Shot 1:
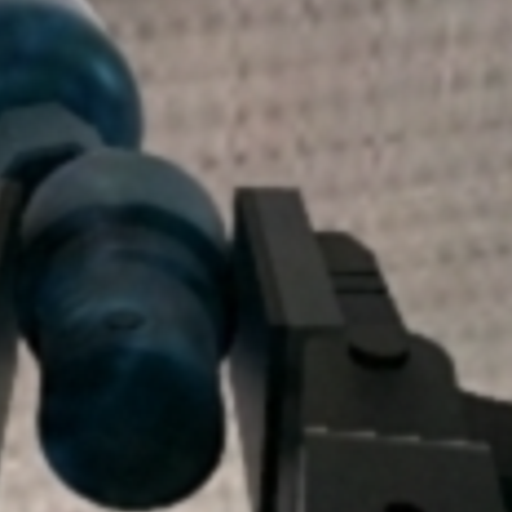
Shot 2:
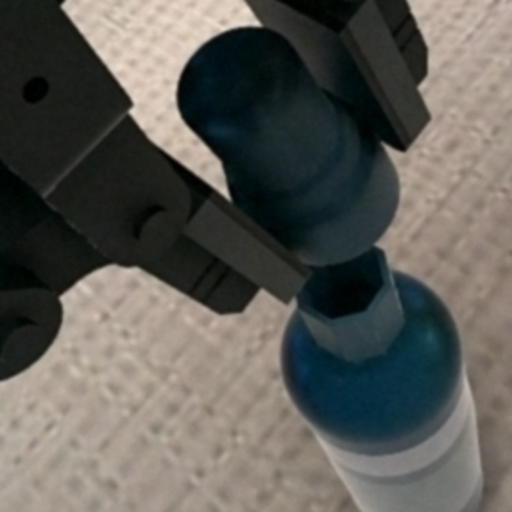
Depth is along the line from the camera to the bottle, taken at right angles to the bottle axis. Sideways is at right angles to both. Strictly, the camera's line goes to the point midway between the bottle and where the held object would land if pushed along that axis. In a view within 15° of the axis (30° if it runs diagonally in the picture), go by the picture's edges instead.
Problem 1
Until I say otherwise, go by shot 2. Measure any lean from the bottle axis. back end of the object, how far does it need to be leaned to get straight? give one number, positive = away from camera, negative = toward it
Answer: +6°
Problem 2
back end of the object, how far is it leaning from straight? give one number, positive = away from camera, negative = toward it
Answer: -6°
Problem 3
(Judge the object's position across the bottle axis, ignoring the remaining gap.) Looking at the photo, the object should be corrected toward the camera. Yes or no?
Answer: Yes
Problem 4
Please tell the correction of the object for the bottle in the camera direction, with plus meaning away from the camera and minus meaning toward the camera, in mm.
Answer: -5 mm
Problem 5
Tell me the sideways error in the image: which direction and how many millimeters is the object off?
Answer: Right, 3 mm
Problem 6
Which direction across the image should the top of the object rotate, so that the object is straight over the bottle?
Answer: Right
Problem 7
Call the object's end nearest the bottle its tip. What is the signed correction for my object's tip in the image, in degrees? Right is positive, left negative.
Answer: -11°
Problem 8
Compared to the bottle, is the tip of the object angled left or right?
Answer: Right.
